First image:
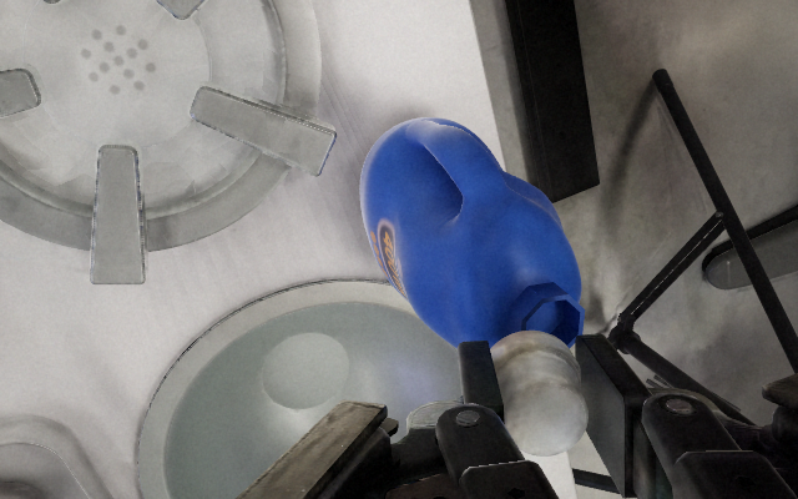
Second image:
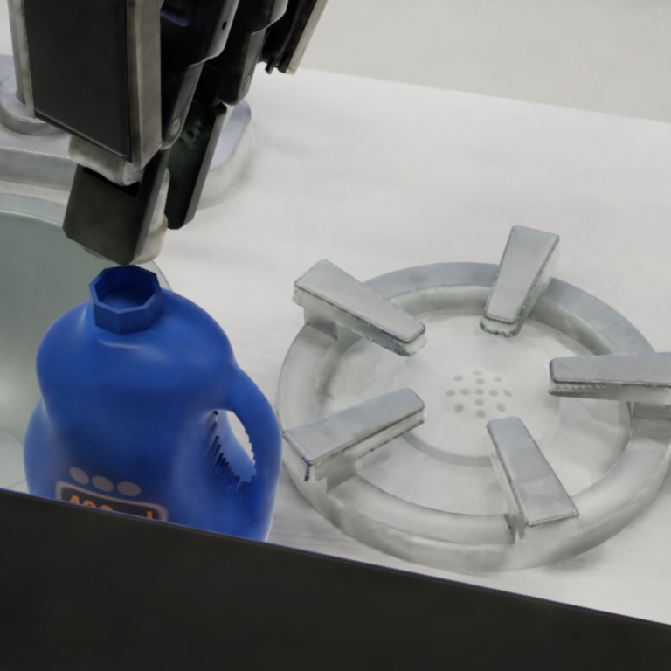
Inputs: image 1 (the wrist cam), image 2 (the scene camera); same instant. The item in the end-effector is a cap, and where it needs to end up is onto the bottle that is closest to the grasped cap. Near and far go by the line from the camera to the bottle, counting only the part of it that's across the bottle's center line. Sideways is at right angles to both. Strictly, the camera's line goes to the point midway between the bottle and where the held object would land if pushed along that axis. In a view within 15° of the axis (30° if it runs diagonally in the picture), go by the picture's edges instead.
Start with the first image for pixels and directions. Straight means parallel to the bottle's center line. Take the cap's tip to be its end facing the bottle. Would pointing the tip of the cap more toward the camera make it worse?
No

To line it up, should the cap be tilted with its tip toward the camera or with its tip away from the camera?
Tilt it 18° with its tip toward the camera.

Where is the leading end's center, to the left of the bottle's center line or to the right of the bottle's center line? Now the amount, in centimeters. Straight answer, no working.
1.31 cm left

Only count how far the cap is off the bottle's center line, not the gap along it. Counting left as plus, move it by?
-13.1 mm

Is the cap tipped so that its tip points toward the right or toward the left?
Its tip points toward the right.

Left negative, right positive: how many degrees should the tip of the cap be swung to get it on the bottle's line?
-8°

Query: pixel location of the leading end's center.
(528, 374)

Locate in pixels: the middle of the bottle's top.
(553, 328)

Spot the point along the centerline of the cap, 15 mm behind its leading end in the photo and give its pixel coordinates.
(538, 402)

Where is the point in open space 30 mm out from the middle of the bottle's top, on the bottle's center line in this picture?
(620, 390)

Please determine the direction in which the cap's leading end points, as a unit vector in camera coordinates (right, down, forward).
[0.02, -0.25, 0.97]

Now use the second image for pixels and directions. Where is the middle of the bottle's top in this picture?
(124, 288)

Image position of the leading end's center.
(116, 241)

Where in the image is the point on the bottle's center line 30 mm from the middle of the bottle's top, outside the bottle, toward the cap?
(117, 202)

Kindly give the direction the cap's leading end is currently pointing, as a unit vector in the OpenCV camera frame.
[-0.28, 0.82, 0.50]

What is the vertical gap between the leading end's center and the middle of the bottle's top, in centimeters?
0.57

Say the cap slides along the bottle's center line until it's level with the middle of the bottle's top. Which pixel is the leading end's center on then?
(117, 256)

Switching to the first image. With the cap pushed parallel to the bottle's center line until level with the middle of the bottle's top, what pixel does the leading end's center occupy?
(518, 363)

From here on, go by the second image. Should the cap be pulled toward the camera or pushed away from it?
pulled

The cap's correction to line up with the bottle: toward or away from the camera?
Toward
